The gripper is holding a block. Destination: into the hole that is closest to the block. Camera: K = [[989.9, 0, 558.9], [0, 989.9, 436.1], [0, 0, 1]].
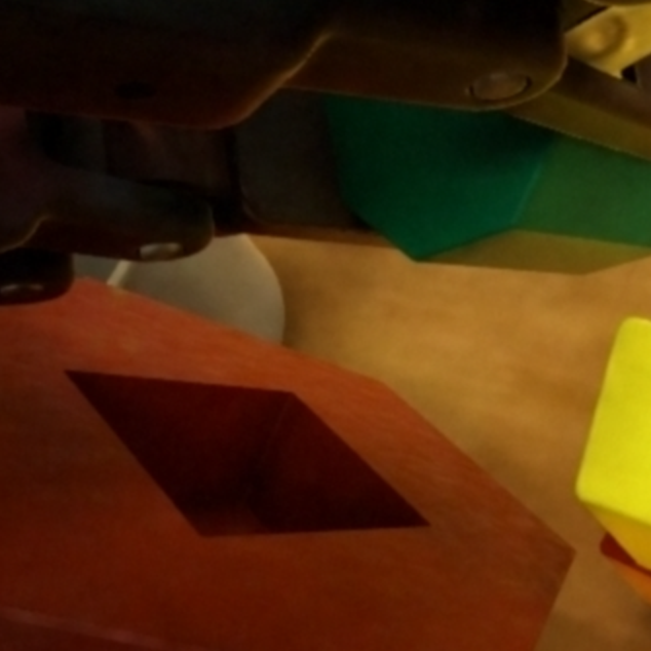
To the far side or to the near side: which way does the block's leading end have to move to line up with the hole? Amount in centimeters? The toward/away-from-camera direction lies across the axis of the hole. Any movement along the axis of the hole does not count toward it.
Near side, 0.53 cm
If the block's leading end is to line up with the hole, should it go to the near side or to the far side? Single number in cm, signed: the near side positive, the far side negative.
+0.53
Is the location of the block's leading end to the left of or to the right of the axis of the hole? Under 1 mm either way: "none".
Right
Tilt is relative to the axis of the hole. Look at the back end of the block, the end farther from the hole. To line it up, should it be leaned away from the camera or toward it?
Away
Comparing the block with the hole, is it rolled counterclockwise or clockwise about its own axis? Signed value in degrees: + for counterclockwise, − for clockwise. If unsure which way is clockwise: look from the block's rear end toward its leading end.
+5
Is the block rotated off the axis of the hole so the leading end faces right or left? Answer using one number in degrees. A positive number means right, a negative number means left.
+1
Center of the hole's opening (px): (255, 451)
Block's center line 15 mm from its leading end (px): (517, 140)
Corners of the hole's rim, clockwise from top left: (61, 369), (292, 391), (433, 526), (201, 537)
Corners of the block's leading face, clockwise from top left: (326, 192), (509, 219), (591, 281), (418, 269)
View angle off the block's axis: 74 deg
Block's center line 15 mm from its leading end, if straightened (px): (518, 139)
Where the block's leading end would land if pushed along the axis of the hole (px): (356, 477)
